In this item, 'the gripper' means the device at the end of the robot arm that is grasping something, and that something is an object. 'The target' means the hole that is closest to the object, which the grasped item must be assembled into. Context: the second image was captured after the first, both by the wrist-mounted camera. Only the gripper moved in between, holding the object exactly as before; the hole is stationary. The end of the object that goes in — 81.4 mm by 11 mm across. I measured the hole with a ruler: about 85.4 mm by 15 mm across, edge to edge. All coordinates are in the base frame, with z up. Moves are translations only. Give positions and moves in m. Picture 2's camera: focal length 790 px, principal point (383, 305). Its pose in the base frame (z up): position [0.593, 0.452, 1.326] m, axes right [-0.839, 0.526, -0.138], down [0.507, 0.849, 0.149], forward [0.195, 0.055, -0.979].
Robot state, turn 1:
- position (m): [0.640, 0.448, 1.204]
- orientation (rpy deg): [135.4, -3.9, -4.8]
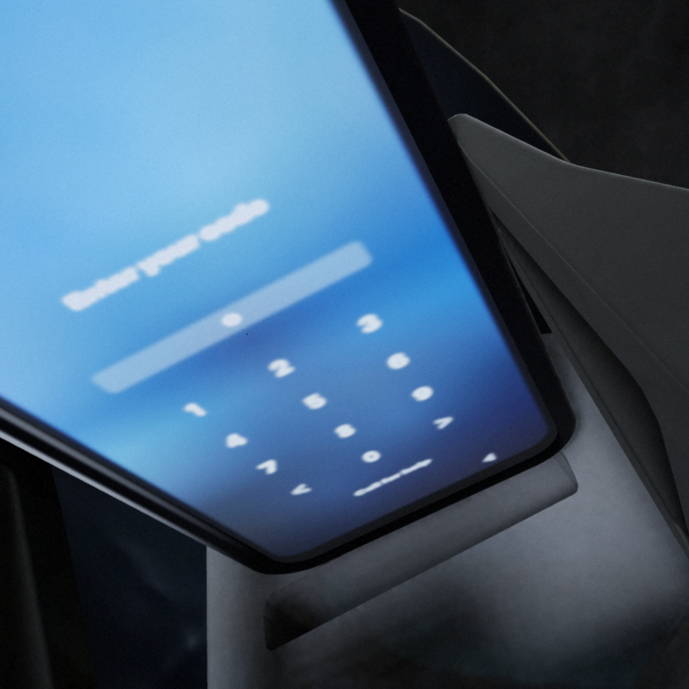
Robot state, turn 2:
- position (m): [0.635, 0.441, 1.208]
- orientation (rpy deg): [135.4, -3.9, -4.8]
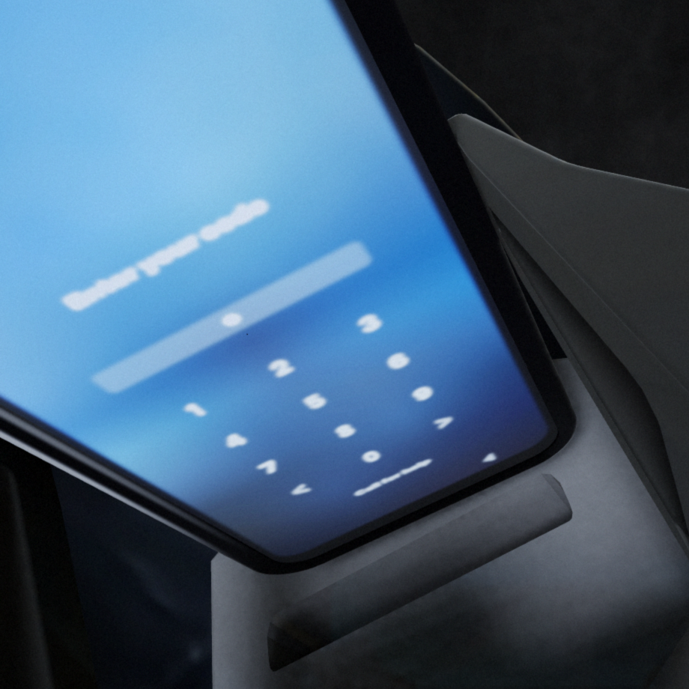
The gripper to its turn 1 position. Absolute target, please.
[0.640, 0.448, 1.204]
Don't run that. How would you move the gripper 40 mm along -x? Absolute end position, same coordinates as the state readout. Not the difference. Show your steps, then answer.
Now at [0.635, 0.441, 1.208]
Move by [-0.040, 0.000, 0.000]
x: 0.635 - 0.040 = 0.595
y: 0.441 + 0.000 = 0.441
z: 1.208 + 0.000 = 1.208
Final answer: [0.595, 0.441, 1.208]
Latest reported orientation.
[135.4, -3.9, -4.8]
